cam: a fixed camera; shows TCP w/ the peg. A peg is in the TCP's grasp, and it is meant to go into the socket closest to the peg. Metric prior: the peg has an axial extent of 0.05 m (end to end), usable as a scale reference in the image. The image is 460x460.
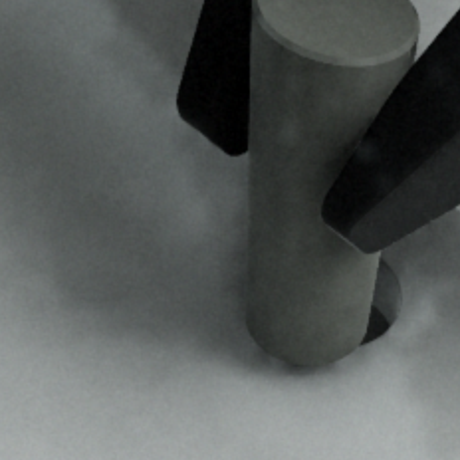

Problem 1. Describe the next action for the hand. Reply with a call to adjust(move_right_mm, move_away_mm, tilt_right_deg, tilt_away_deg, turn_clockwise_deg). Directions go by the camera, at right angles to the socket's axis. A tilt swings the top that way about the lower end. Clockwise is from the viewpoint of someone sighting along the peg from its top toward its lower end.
adjust(4.5, 6.0, -3, -8, 0)
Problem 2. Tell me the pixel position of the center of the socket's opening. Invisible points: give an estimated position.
(340, 294)
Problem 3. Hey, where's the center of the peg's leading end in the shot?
(307, 319)
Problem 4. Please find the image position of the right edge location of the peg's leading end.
(367, 324)
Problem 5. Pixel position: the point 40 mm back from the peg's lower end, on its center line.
(330, 85)
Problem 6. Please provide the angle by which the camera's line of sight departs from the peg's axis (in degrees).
38 degrees
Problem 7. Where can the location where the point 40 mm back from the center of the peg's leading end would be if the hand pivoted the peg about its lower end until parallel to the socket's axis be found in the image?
(307, 123)
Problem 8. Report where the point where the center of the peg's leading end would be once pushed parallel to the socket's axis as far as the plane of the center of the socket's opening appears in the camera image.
(307, 329)
